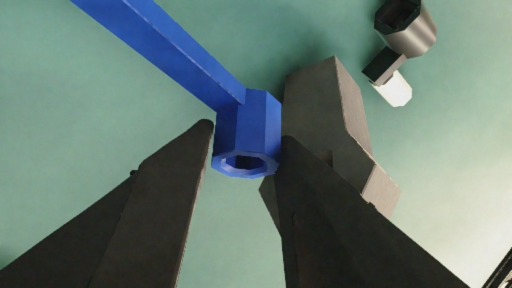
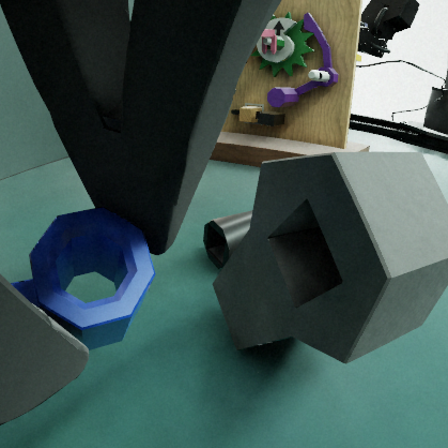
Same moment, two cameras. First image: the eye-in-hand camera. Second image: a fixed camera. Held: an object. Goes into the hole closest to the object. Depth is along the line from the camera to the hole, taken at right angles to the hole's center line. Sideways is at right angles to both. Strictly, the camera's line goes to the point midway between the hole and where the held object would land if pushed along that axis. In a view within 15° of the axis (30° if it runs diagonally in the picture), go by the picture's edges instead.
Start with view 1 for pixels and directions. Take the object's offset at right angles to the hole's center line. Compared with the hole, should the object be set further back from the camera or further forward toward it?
Further back
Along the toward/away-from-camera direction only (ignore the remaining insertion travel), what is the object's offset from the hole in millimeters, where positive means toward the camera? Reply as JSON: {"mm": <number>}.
{"mm": 5.3}
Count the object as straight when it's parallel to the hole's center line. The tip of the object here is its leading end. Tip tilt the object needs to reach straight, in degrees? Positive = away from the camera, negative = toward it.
-2°
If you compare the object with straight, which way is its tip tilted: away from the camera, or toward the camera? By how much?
Away from the camera, 2 degrees
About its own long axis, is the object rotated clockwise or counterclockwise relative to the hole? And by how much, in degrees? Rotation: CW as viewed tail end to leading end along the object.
0°
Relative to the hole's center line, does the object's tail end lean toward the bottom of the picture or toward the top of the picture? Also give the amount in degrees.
1° down
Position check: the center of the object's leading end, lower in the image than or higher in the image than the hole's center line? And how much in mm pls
0.3 mm lower
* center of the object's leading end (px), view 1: [264, 146]
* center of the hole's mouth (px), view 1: [310, 178]
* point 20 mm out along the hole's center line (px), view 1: [281, 157]
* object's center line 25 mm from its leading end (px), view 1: [208, 108]
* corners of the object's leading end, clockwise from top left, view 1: [252, 123], [279, 114], [279, 173], [249, 180]
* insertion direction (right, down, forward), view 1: [0.60, 0.41, 0.69]
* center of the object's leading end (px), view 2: [140, 273]
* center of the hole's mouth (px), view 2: [301, 257]
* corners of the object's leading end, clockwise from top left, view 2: [141, 220], [158, 282], [142, 315], [127, 266]
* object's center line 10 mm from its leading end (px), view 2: [85, 286]
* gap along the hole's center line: 35.0 mm
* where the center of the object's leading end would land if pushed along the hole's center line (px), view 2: [302, 234]
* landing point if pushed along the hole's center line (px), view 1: [319, 185]
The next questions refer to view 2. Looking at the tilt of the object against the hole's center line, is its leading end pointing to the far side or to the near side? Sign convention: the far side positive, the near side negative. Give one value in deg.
2
